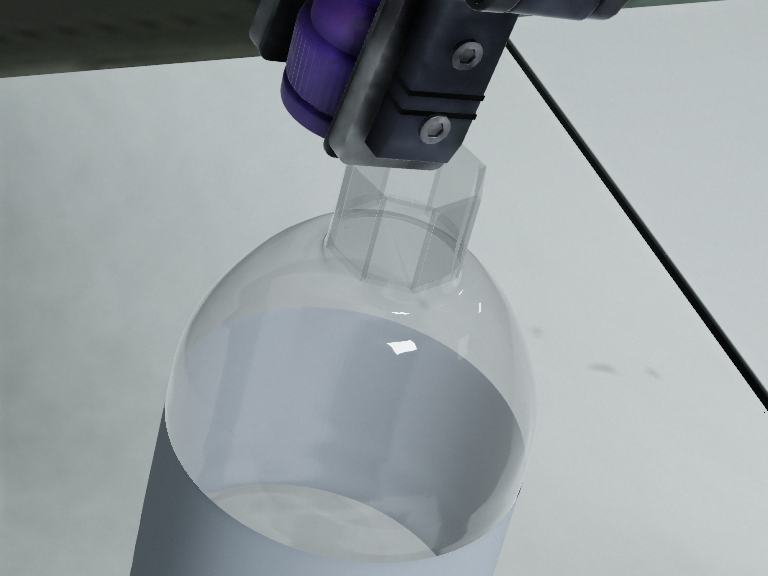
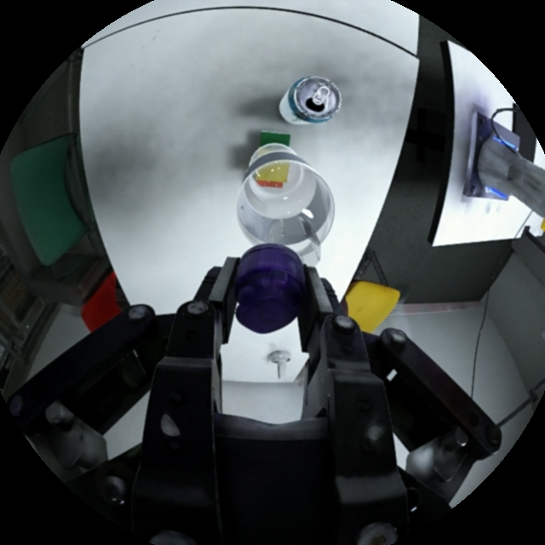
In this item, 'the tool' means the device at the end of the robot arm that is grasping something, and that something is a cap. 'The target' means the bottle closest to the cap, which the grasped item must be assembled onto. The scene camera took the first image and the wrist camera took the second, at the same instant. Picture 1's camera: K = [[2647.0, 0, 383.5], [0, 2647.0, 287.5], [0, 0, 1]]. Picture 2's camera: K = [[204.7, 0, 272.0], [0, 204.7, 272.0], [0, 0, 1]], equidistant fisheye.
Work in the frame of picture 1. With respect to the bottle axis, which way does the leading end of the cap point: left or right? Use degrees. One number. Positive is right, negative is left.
2
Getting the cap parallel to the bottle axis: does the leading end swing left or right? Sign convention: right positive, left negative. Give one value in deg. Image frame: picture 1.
-2
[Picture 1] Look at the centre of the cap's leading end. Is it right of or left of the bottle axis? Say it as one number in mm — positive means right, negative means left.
-12
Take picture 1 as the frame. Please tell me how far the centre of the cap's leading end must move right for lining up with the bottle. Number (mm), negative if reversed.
12
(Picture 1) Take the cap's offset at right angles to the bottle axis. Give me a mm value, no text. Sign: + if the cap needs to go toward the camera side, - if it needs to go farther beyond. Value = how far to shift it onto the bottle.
7
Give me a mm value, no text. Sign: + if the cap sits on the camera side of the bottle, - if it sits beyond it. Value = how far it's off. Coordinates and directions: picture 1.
-7
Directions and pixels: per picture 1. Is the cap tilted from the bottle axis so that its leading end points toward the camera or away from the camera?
Toward
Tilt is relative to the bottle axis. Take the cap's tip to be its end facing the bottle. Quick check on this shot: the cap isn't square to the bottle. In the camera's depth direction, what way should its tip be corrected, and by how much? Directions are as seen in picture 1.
Away from the camera, 3°
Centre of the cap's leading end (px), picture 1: [367, 104]
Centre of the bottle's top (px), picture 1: [417, 165]
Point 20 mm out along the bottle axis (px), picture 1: [441, 77]
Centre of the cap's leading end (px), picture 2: [270, 271]
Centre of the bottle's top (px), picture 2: [296, 256]
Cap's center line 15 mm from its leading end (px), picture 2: [269, 293]
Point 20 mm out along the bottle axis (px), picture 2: [301, 284]
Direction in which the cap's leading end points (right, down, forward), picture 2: [0.03, -0.64, 0.77]
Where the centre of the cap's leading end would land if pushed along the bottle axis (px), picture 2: [270, 264]
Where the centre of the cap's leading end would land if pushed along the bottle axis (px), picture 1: [361, 128]
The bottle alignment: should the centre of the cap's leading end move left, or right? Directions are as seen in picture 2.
Right
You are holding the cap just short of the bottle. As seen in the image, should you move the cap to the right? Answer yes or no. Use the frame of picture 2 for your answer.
Yes
